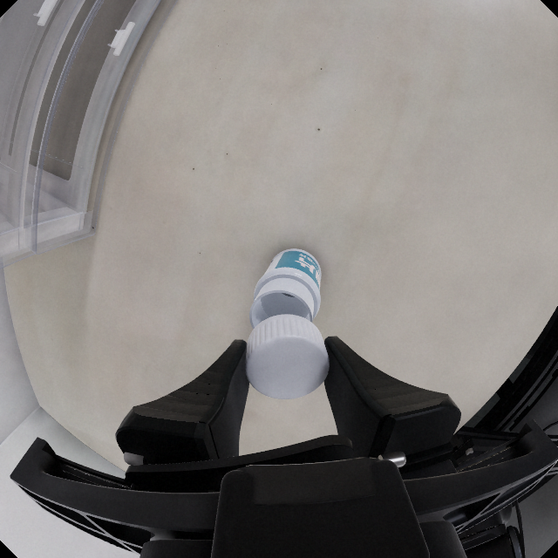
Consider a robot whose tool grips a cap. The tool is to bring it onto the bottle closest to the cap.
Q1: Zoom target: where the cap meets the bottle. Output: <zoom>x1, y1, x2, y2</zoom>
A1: <zoom>220, 250, 360, 390</zoom>
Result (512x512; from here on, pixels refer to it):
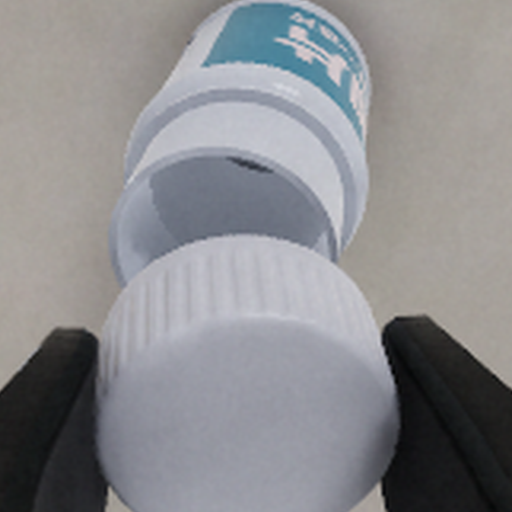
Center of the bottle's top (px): (221, 255)
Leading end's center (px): (238, 355)
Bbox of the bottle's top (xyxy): [108, 147, 338, 351]
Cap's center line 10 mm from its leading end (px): (243, 402)
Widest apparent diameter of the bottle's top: 234 px
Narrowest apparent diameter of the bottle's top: 202 px
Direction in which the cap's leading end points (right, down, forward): [-0.05, -0.34, 0.94]
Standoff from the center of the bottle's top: 8.2 mm
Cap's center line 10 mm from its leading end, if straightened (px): (227, 402)
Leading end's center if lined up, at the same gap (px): (211, 286)
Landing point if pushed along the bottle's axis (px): (246, 321)
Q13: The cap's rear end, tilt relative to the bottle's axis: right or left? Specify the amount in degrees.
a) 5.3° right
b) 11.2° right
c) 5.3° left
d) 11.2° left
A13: b
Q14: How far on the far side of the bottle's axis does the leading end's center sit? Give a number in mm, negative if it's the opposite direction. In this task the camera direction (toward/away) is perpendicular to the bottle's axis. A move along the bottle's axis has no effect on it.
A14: +9.1
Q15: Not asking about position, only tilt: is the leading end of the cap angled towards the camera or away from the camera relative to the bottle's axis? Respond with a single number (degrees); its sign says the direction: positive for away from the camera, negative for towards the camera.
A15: +3.1
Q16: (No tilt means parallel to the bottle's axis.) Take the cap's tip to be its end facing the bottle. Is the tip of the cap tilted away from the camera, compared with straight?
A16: Yes
